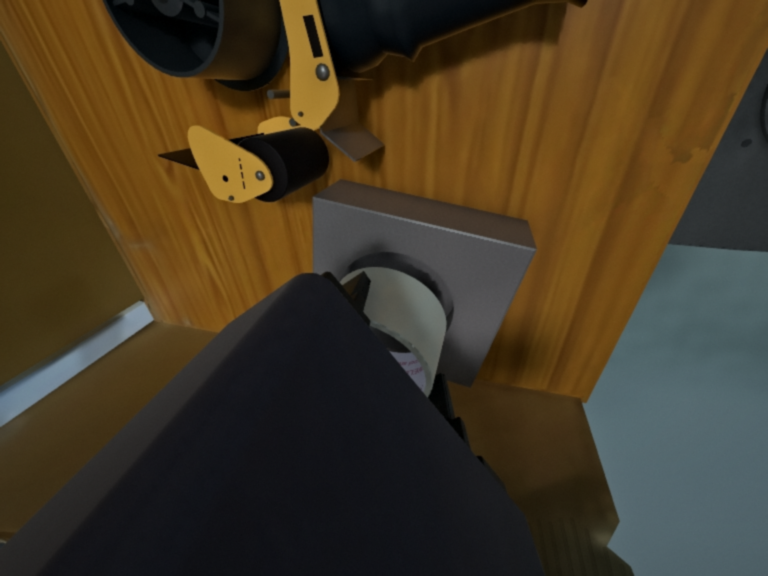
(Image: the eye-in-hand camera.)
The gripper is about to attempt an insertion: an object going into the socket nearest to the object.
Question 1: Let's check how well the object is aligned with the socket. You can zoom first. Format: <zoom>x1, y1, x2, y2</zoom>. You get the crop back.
<zoom>300, 190, 520, 410</zoom>
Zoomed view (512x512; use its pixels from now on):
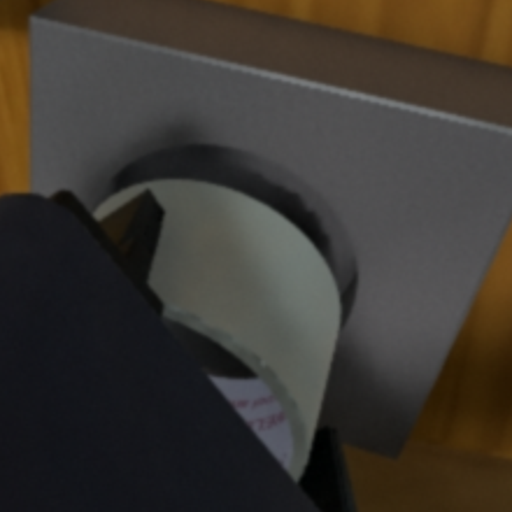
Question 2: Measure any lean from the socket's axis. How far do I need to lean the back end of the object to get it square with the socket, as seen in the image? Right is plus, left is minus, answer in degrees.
2°
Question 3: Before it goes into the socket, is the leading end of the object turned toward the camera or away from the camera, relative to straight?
toward
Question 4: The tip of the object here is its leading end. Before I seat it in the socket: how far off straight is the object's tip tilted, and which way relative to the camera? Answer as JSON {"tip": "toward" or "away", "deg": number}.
{"tip": "toward", "deg": 5}
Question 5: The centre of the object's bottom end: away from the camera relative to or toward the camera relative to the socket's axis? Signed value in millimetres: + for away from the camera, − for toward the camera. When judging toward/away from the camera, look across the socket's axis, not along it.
0.8
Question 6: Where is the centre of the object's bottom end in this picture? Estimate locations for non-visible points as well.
[204, 292]
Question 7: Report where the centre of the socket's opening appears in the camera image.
[216, 269]
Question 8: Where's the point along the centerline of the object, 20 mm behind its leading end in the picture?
[183, 338]
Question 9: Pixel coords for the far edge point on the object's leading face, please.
[172, 370]
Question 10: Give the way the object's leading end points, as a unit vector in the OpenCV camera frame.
[0.32, -0.59, 0.74]
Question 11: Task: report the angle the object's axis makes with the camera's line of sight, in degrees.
46°
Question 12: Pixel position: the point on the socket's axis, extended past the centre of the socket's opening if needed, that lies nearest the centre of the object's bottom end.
[207, 291]
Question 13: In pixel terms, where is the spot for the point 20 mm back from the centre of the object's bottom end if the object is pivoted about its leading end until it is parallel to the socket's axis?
[186, 335]
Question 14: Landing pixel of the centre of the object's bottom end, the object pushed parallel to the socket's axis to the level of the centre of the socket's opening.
[213, 270]
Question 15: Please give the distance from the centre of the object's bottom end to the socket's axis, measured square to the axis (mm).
1.1 mm
